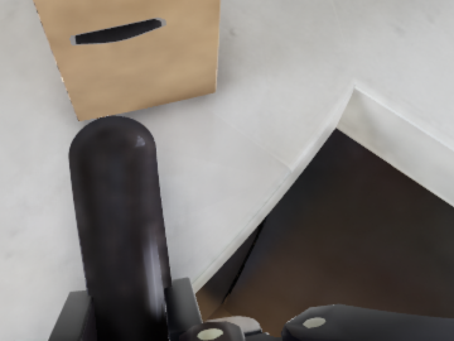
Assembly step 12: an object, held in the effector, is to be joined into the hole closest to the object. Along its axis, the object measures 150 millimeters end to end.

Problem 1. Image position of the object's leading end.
(107, 117)
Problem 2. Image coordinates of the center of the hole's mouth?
(118, 33)
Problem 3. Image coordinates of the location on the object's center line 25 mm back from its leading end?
(119, 198)
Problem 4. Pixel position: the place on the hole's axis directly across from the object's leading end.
(129, 85)
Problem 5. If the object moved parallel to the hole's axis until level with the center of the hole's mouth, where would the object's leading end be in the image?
(98, 67)
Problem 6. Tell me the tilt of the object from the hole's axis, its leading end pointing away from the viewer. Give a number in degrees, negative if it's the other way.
-6
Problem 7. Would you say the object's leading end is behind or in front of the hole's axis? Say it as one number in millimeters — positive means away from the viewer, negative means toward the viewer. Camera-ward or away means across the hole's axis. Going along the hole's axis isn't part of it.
15.0
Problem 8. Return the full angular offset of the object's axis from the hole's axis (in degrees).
6
